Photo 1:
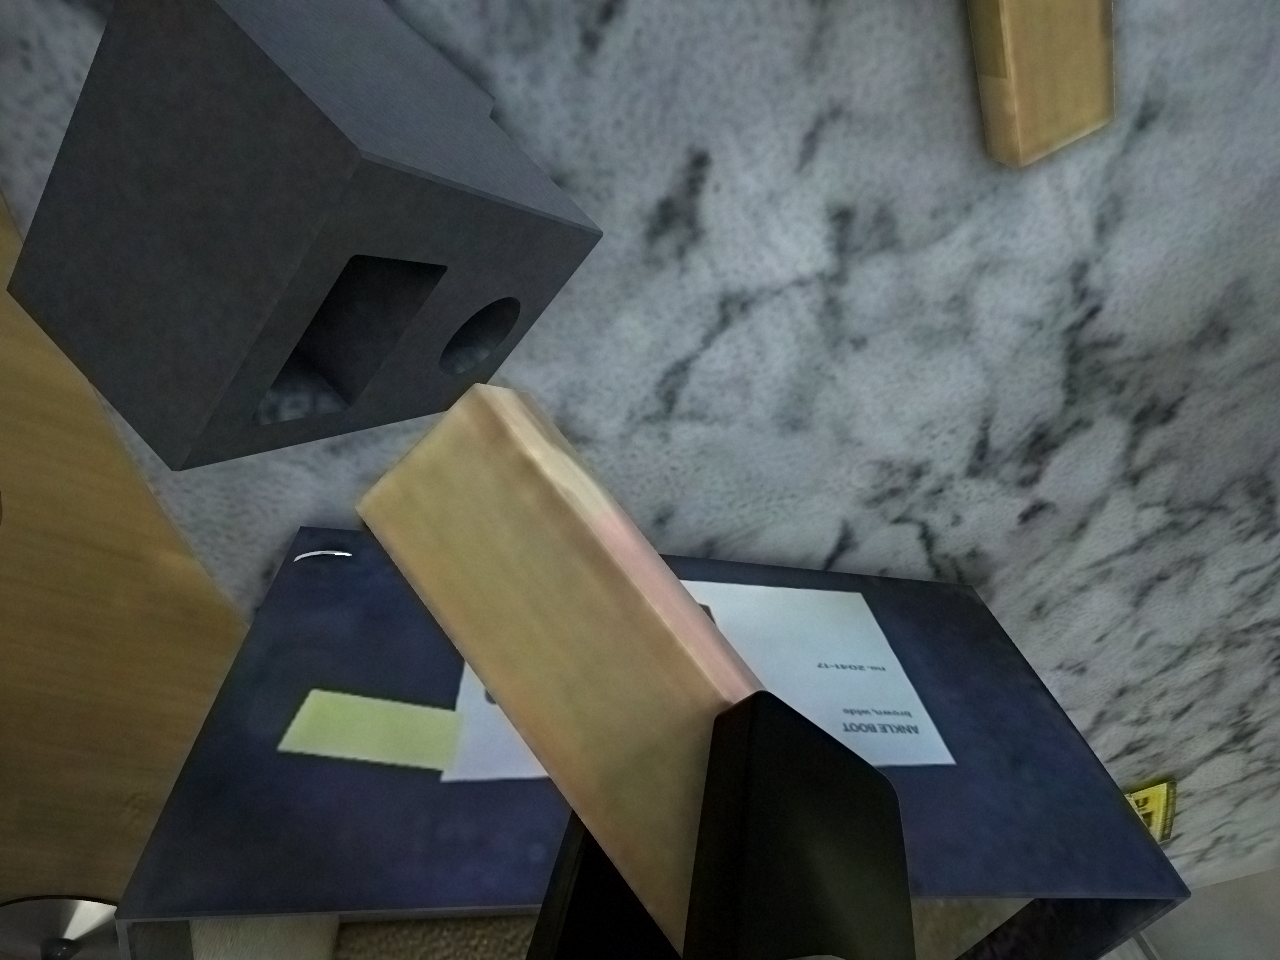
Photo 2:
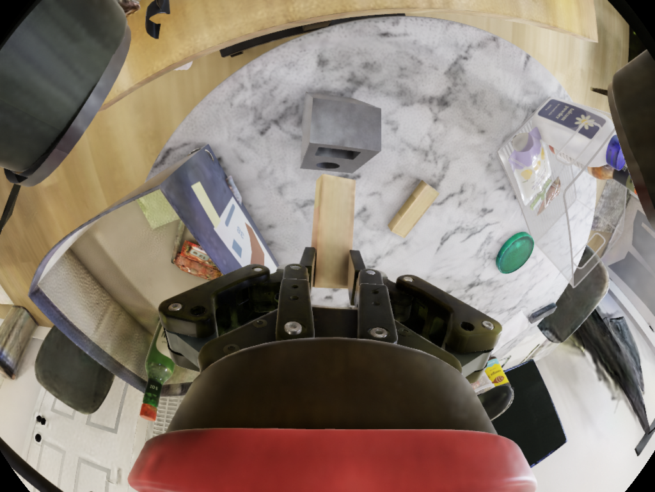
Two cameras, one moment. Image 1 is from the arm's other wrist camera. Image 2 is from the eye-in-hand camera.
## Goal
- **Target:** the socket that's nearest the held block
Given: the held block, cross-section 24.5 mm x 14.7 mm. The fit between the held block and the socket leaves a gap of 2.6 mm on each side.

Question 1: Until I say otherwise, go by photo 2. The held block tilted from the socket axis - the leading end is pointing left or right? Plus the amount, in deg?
right, 1°
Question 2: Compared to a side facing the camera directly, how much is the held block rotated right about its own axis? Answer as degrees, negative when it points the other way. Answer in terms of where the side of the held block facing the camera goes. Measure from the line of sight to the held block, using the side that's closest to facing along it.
20
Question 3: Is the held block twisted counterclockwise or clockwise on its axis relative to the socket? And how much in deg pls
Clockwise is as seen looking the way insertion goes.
clockwise, 8°
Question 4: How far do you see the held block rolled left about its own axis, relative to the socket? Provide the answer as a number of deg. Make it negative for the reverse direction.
-8
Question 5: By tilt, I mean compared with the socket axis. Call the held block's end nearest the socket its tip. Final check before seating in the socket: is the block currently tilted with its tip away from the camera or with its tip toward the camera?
It is tilted with its tip 7° away from the camera.
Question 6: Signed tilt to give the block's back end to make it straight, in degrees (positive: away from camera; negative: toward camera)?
+7°
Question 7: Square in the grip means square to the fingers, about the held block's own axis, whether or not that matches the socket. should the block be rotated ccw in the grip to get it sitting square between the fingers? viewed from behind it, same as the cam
yes
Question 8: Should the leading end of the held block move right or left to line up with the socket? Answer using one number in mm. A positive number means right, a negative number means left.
0
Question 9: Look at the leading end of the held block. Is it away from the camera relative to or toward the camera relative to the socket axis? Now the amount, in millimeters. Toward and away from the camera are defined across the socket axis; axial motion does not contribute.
toward, 1 mm
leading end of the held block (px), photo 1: (443, 445)
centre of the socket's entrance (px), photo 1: (351, 343)
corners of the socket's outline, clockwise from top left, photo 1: (352, 253), (449, 266), (350, 409), (244, 428)
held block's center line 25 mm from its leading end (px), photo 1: (553, 589)
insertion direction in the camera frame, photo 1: [-0.69, -0.72, 0.05]
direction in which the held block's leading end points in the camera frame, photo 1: [-0.62, -0.77, 0.15]
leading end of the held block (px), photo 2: (335, 179)
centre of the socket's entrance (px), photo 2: (337, 153)
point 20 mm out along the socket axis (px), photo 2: (335, 180)
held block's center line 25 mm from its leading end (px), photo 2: (333, 214)
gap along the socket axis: 20 mm
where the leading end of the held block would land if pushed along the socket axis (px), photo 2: (337, 153)
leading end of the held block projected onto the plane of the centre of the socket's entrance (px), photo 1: (347, 345)
